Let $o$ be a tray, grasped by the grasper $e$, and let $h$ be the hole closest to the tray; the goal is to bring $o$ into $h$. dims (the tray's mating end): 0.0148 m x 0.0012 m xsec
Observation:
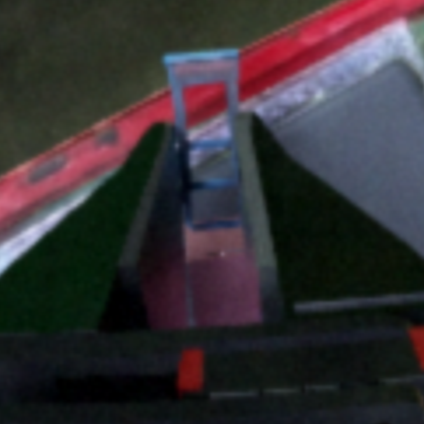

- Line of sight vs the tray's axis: 67°
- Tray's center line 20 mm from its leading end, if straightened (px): [209, 145]
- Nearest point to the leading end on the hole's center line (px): [241, 223]
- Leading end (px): [217, 228]
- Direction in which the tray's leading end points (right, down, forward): [0.07, 0.94, 0.33]
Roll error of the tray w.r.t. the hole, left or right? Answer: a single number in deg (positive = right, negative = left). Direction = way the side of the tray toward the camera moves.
-6
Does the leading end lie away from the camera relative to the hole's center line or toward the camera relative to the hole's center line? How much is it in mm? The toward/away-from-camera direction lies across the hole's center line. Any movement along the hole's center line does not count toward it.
Hard to tell from this view: probably between 11.0 mm toward and 3.0 mm away. A closer look or another angle would help.
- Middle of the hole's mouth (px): [243, 250]
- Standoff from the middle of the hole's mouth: 6.8 mm
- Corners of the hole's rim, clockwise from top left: [212, 252], [274, 245], [276, 247], [212, 254]
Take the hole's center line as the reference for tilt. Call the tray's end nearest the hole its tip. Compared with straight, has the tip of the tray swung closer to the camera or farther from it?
farther
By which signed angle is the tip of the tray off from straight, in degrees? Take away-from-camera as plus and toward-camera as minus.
+9°
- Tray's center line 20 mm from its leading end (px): [209, 148]
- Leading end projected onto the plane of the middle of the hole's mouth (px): [219, 256]
